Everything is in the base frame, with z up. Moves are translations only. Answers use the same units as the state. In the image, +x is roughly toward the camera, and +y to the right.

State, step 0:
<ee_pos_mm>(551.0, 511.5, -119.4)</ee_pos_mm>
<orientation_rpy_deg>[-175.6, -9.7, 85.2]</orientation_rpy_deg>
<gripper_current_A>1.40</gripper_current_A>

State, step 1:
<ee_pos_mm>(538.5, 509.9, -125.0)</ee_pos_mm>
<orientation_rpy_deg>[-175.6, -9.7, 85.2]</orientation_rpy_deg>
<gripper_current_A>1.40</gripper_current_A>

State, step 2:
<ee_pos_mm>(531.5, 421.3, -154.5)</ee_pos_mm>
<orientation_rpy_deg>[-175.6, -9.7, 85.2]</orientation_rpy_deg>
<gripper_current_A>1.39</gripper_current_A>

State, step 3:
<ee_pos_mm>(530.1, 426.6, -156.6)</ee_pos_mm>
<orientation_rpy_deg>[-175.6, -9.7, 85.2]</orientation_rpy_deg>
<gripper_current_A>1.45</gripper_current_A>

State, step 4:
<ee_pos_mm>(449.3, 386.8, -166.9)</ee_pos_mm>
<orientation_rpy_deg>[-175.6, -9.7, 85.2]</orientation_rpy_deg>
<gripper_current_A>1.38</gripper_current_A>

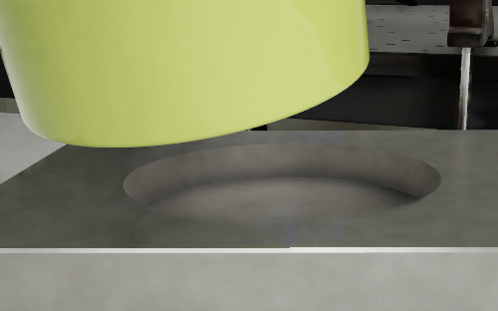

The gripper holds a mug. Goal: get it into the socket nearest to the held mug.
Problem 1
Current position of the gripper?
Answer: (449.3, 386.8, -166.9)
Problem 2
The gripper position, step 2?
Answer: (531.5, 421.3, -154.5)
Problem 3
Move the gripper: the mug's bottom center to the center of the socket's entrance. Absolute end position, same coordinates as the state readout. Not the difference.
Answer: (435.3, 408.4, -195.3)
